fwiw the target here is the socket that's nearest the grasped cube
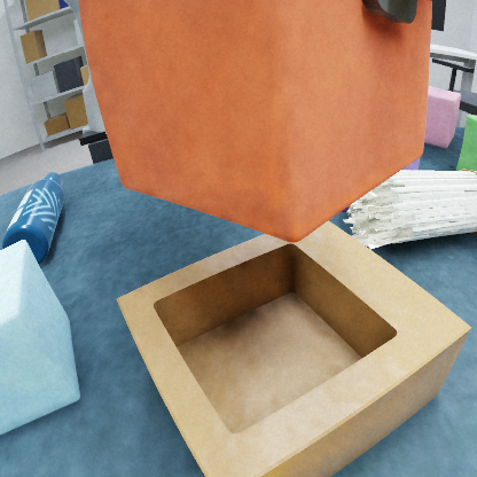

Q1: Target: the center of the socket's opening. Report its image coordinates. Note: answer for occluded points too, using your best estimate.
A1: (267, 317)
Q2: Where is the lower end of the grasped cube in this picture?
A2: (274, 165)
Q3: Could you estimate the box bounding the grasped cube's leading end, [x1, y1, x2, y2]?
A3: [122, 128, 423, 249]
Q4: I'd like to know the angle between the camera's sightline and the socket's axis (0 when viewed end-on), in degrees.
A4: 44
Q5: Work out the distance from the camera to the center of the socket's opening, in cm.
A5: 14.5 cm
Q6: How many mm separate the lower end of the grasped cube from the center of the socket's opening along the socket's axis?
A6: 59.5 mm
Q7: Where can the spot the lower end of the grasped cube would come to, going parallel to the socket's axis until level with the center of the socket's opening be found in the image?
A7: (281, 303)
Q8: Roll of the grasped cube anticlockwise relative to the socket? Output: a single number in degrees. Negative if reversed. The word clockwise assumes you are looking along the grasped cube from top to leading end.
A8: 17
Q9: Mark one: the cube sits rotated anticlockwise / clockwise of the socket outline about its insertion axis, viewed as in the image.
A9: anticlockwise
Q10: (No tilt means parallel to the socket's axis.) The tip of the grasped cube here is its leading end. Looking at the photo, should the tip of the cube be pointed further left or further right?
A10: It should be pointed further left.
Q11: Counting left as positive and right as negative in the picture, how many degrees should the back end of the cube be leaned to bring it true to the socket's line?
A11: -2°
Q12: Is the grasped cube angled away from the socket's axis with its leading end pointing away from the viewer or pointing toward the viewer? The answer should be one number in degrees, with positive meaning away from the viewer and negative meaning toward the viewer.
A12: -3
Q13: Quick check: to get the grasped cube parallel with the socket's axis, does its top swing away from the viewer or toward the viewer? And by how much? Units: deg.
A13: 3 deg toward
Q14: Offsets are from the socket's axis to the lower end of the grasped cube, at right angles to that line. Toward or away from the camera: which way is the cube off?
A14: Away from the camera
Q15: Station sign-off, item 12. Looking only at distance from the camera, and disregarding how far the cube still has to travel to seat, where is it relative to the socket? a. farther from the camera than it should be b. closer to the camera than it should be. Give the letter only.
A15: a
